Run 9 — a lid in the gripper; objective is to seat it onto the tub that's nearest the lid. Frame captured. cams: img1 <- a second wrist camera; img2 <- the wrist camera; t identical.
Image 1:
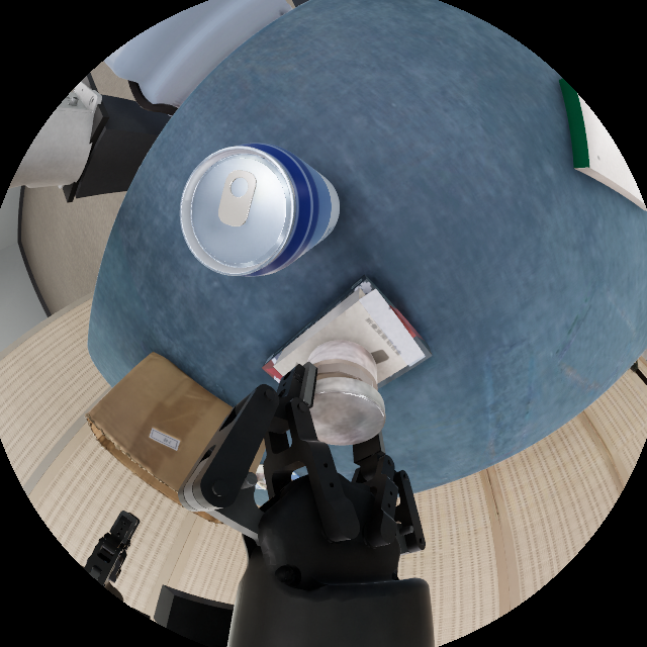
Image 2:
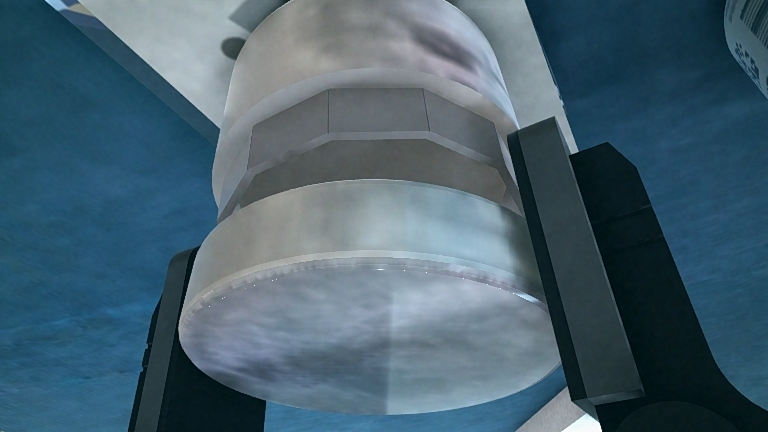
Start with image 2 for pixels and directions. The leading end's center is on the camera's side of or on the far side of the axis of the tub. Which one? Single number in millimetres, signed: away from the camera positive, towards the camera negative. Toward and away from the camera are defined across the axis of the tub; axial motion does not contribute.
3
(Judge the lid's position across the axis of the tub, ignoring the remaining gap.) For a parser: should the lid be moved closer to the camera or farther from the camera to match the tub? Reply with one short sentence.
It should be moved closer to the camera.
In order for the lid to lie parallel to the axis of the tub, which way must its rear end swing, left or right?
right
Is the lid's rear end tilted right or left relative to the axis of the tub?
left
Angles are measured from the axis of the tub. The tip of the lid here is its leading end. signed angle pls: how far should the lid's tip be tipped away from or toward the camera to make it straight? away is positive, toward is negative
+2°
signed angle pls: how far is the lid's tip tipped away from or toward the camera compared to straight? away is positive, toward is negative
-2°
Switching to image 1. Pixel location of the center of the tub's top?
(336, 400)
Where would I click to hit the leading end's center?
(339, 407)
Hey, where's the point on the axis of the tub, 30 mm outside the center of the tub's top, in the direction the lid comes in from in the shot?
(330, 435)
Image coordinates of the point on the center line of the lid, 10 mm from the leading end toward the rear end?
(339, 419)
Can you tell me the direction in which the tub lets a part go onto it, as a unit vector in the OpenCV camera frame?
[0.17, -0.46, 0.87]
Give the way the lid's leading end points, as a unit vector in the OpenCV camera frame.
[0.11, -0.50, 0.86]
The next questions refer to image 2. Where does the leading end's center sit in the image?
(377, 289)
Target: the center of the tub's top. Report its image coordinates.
(375, 243)
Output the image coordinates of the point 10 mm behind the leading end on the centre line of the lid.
(376, 346)
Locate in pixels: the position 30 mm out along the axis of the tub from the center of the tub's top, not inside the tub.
(386, 423)
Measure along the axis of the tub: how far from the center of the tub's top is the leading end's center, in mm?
7 mm
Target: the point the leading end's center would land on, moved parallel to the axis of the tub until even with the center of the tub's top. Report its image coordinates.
(375, 254)
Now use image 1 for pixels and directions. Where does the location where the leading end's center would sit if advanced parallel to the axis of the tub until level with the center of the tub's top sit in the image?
(341, 400)
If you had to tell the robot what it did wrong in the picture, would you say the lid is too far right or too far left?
I'd say it's too far right.
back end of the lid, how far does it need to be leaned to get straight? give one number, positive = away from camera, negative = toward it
-3°
